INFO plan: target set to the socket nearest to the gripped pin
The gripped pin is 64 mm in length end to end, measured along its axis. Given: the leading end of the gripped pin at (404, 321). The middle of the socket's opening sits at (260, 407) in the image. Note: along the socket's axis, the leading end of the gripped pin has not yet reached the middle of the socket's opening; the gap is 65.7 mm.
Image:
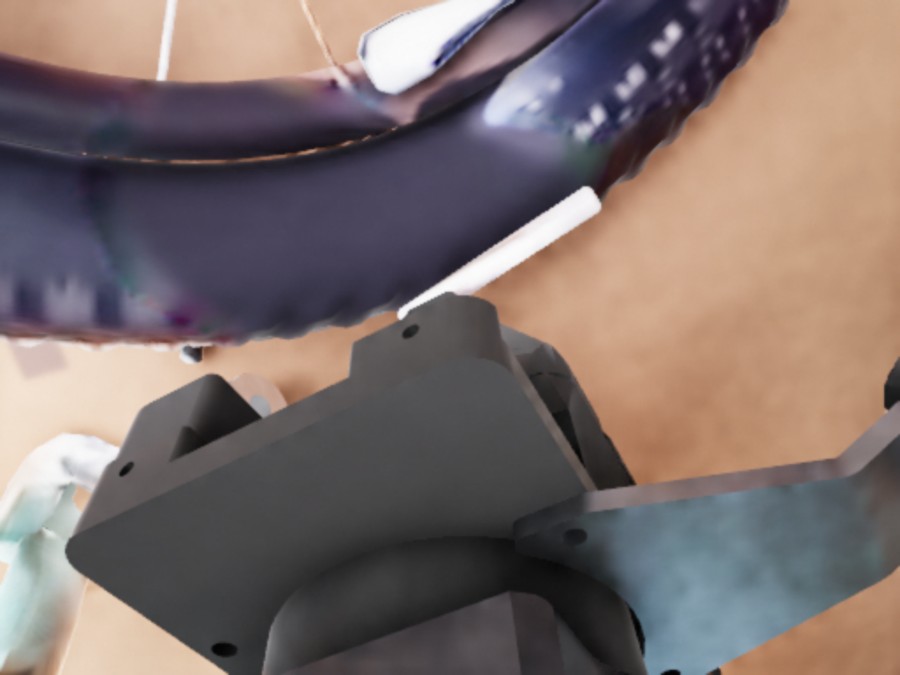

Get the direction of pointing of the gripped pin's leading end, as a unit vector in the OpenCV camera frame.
[-0.79, 0.49, 0.38]
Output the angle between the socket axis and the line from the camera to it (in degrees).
48
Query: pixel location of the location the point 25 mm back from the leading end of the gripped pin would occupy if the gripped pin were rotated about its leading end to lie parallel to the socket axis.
(473, 280)
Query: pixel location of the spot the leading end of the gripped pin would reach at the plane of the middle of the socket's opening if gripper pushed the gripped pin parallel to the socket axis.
(254, 410)
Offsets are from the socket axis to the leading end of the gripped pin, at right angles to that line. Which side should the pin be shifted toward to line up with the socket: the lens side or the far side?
the far side
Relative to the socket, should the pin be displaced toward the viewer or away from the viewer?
Away from the viewer
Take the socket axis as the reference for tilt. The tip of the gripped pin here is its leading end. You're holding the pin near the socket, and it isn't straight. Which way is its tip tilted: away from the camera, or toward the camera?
toward
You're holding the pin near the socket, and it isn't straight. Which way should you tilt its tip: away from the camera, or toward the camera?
away
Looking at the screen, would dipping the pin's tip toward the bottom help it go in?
No
